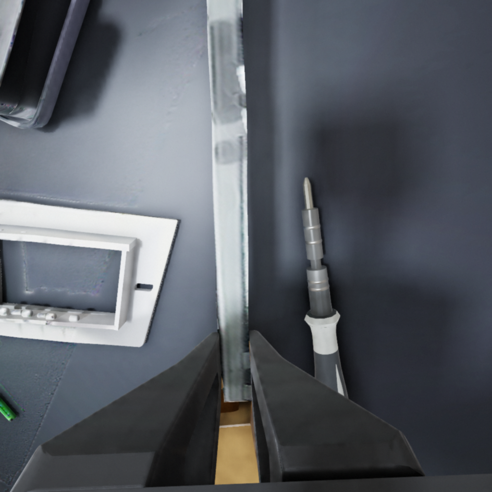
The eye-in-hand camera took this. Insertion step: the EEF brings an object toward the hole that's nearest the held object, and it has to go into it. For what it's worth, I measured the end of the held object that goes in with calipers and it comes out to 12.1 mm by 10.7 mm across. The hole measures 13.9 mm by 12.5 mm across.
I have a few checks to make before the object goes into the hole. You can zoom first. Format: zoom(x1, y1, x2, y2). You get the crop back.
zoom(150, 270, 300, 420)
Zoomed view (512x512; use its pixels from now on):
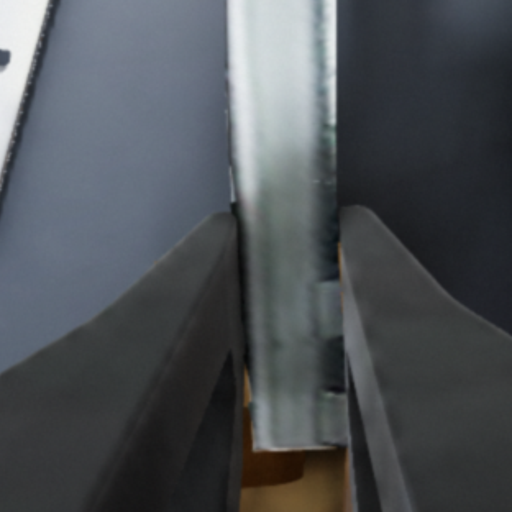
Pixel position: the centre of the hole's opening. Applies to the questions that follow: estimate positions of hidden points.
(250, 444)
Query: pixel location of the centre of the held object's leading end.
(299, 422)
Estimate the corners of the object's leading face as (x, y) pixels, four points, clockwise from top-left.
(253, 394), (344, 390), (350, 453), (250, 458)
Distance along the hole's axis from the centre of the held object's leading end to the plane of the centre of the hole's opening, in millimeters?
1.8 mm
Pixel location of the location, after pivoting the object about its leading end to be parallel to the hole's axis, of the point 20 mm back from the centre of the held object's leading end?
(272, 256)
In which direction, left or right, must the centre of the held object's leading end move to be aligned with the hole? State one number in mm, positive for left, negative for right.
5.7
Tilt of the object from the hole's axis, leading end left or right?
Left
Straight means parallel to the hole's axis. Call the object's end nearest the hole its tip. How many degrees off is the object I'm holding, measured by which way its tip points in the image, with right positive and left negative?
-7°
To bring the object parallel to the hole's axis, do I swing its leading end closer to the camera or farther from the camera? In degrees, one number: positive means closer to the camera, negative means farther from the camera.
-3
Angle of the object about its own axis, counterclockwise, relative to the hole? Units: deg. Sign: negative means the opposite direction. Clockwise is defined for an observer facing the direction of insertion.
6
